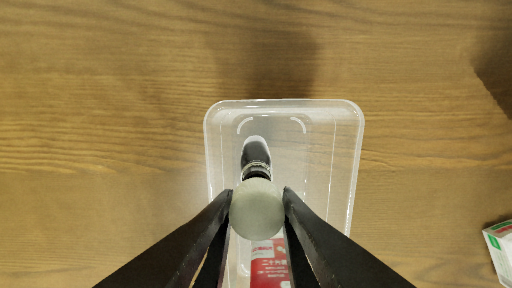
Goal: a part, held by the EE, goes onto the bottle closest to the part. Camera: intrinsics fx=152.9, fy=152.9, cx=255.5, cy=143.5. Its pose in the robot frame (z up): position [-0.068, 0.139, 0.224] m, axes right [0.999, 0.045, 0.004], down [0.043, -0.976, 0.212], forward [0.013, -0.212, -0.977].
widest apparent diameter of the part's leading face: 49 px
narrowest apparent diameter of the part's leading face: 45 px
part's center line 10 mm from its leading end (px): (256,210)
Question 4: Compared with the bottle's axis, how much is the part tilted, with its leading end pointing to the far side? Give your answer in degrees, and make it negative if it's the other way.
1.5
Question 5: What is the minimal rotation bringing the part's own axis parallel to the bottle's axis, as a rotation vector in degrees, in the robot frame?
[1, 1, 0]
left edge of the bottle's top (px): (241,184)
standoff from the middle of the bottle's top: 33.0 mm
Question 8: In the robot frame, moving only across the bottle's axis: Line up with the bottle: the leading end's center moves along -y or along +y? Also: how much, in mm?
6.5 mm -y
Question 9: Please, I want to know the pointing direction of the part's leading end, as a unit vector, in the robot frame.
[0.02, -0.03, -1.00]
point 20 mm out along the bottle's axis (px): (257,198)
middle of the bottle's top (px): (256,184)
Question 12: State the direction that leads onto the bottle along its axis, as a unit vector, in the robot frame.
[0.00, 0.00, -1.00]
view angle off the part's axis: 31.0°
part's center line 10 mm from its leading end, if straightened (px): (257,211)
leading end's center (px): (256,200)
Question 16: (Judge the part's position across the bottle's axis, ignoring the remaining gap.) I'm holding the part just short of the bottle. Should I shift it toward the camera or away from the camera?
I should shift it away from the camera.
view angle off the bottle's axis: 27.1°
